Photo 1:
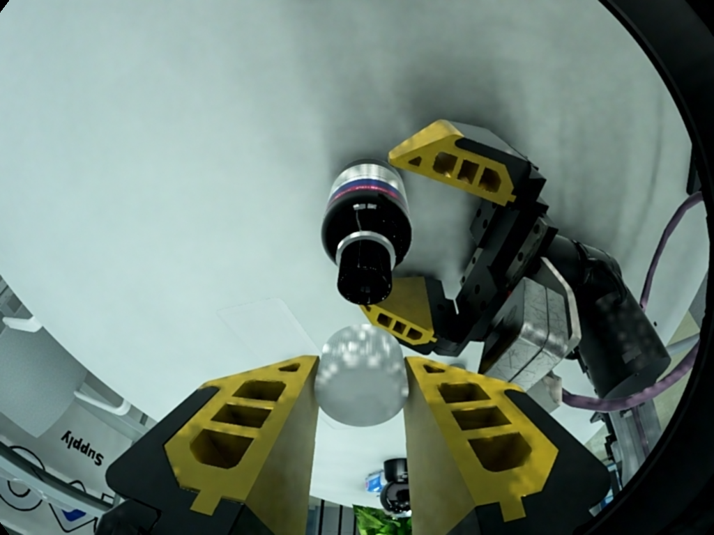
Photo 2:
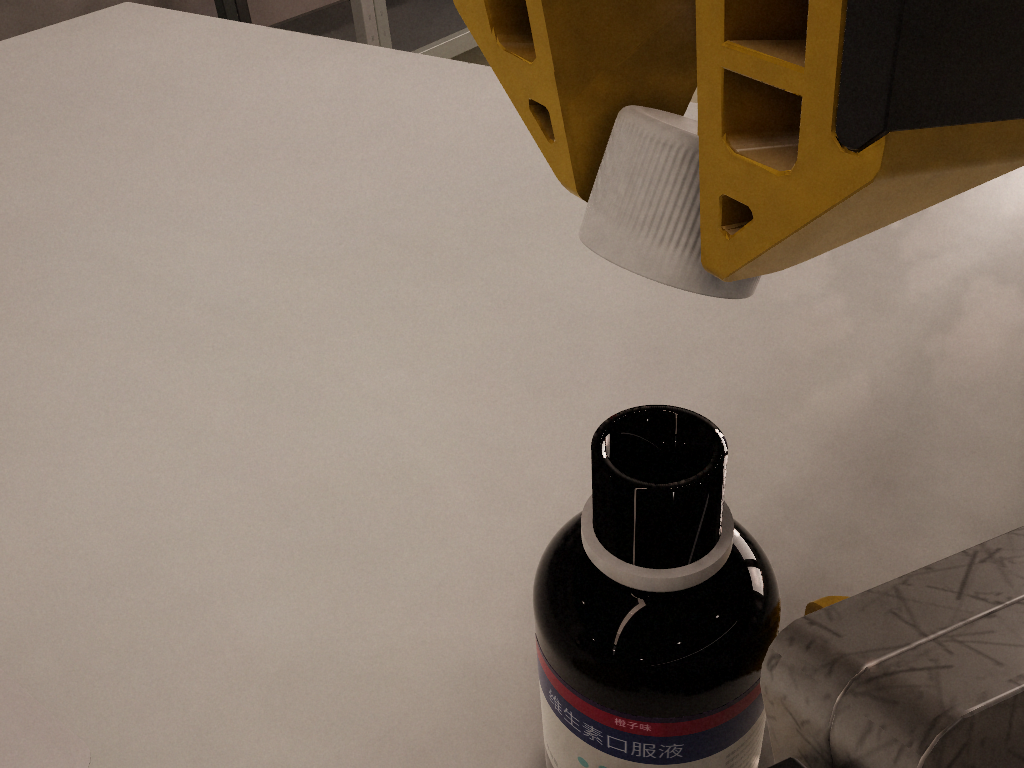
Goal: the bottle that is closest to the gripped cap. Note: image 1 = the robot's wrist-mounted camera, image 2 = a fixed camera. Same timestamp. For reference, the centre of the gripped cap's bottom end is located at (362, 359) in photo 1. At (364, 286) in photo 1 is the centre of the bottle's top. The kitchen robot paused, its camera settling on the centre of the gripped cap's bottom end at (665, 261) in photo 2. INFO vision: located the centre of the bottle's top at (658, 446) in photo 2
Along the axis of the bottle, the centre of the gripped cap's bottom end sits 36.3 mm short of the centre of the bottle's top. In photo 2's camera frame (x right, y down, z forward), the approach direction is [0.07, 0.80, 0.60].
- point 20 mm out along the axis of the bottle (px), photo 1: (362, 323)
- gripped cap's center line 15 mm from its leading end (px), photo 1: (361, 387)
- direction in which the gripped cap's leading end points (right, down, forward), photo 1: [0.04, -0.26, 0.96]
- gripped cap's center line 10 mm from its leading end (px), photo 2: (689, 197)
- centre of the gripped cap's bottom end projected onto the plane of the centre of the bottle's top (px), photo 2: (659, 447)
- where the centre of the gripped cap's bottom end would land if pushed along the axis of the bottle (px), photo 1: (365, 286)
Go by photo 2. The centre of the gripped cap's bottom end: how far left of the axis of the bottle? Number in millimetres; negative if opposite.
-0.2
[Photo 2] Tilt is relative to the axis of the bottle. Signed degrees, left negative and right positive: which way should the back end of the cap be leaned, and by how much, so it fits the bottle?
-18°
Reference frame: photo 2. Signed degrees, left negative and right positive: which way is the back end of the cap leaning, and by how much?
+18°
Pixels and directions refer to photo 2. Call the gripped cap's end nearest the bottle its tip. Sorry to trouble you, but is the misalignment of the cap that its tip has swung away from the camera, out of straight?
No
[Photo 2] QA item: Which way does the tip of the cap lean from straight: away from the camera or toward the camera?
The tip leans 16° toward the camera.
